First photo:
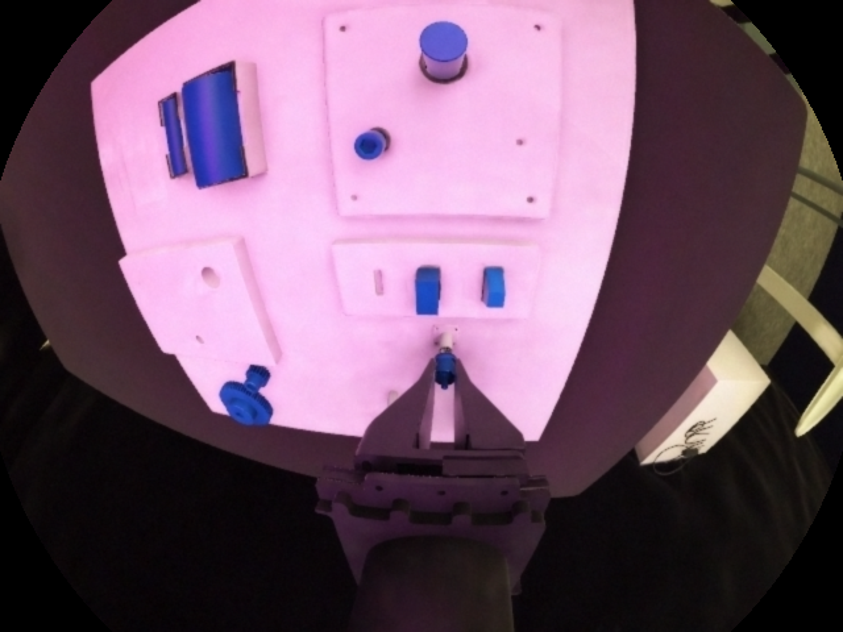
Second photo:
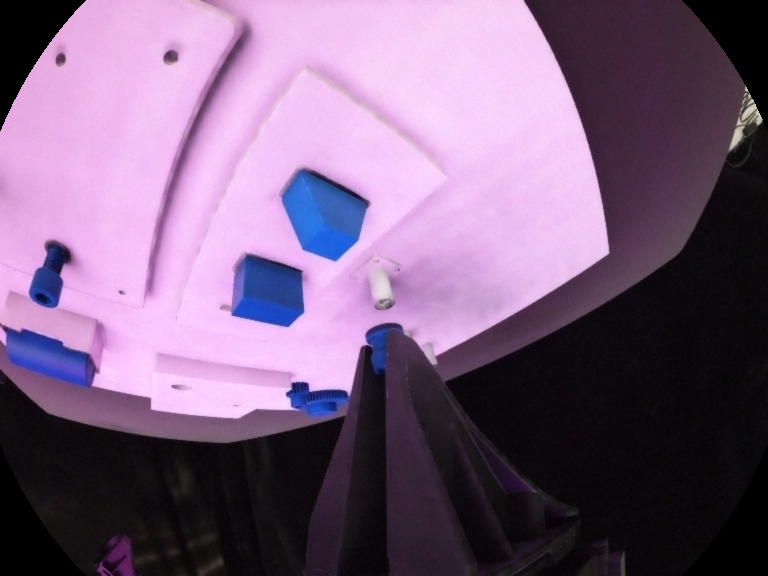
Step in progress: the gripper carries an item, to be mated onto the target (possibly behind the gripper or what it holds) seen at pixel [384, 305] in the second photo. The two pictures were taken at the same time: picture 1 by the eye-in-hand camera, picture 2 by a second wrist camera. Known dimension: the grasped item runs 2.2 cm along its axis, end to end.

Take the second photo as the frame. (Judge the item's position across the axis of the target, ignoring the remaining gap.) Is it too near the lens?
Yes
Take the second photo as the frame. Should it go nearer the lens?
No
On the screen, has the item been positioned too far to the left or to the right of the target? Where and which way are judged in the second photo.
It has been positioned too far to the left.
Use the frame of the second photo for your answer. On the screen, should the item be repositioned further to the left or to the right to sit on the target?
It should be repositioned further to the right.
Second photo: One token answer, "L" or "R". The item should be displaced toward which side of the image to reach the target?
R
